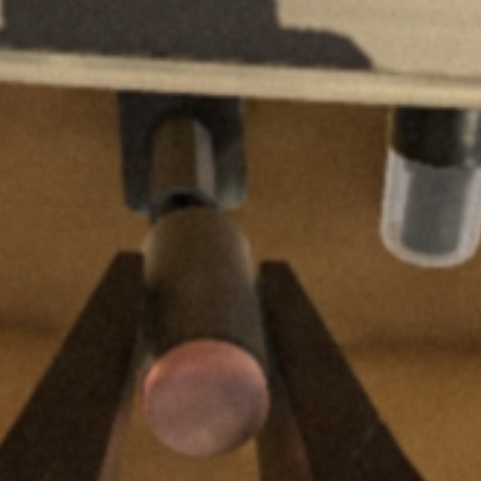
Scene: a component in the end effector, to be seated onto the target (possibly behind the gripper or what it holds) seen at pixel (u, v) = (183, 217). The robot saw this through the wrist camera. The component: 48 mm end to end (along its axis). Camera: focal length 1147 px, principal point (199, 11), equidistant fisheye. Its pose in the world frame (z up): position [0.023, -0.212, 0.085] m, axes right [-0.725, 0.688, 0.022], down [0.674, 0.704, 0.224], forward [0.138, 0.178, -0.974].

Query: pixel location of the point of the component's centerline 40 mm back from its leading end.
(204, 380)

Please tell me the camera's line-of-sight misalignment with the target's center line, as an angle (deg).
23 deg

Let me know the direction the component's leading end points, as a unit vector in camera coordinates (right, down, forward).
[-0.03, -0.20, 0.98]

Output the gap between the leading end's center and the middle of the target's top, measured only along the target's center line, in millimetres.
24.5 mm

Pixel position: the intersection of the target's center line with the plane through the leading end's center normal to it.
(184, 276)

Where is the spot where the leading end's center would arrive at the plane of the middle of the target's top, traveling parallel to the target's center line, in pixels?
(192, 198)

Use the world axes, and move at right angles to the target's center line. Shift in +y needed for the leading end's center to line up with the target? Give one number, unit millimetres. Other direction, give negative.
1.5

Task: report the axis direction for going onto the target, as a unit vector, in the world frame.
[0.00, 0.00, -1.00]

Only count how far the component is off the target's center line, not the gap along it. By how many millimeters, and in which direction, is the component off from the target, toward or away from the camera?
3.7 mm toward the camera

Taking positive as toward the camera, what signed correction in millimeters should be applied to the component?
-3.7 mm

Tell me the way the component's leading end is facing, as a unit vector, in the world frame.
[0.03, 0.01, -1.00]

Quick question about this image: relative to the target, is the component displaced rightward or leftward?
It's displaced rightward.

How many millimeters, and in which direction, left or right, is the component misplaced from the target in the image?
1.8 mm, right

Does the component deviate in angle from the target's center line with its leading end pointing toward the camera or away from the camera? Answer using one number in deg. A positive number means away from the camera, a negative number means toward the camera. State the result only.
1
